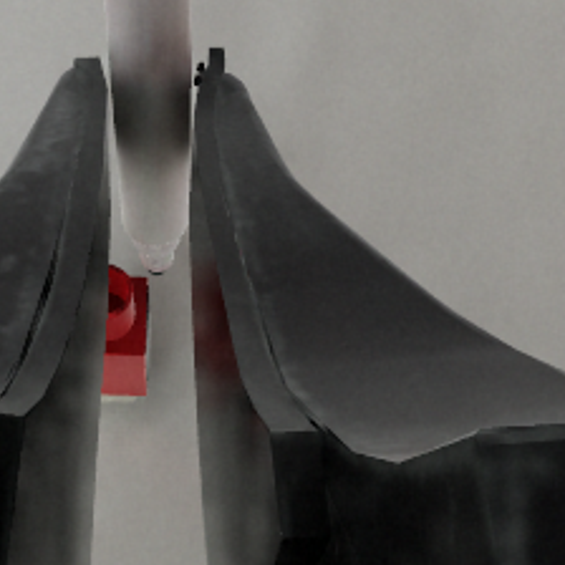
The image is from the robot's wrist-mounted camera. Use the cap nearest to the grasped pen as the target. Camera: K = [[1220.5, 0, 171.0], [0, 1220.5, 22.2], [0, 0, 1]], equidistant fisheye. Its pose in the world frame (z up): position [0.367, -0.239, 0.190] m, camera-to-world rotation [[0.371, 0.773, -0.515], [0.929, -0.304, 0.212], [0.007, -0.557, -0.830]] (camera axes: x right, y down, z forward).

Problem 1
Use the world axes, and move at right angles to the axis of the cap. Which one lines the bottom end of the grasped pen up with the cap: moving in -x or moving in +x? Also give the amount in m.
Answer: -x, 0.0003 m

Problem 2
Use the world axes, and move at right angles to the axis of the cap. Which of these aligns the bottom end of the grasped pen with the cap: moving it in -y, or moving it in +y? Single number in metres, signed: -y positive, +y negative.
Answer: +0.0085

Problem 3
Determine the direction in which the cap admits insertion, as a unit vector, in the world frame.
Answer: [0.00, 0.00, -1.00]

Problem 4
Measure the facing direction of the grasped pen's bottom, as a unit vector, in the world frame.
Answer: [0.09, -0.02, -1.00]

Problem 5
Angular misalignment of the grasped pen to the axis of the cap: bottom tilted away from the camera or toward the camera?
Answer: Toward

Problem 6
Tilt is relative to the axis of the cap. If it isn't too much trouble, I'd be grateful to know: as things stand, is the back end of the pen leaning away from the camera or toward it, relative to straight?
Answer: Away

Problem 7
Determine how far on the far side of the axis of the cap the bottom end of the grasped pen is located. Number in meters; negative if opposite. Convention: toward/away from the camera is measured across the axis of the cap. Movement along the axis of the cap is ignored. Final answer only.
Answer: +0.0023

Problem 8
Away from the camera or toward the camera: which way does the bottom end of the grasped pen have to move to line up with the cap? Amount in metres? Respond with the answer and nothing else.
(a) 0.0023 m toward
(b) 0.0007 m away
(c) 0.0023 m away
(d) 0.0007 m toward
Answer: a
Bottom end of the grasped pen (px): [157, 269]
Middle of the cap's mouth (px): [102, 290]
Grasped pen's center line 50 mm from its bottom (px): [150, 67]
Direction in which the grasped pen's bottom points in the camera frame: [0.01, 0.63, 0.78]
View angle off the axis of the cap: 21°
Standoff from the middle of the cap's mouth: 0.0013 m
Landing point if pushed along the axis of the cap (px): [157, 272]
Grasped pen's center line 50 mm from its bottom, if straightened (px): [155, 99]
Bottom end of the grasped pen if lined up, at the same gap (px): [102, 287]
